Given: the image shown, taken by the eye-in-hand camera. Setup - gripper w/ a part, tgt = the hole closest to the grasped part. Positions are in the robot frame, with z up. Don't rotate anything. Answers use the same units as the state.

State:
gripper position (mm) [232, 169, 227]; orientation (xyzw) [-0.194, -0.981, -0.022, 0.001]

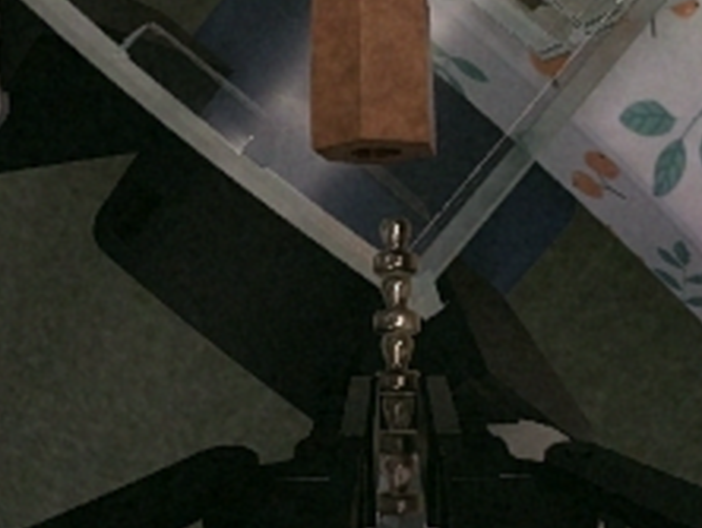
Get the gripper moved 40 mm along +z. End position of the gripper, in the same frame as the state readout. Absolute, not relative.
[232, 169, 267]
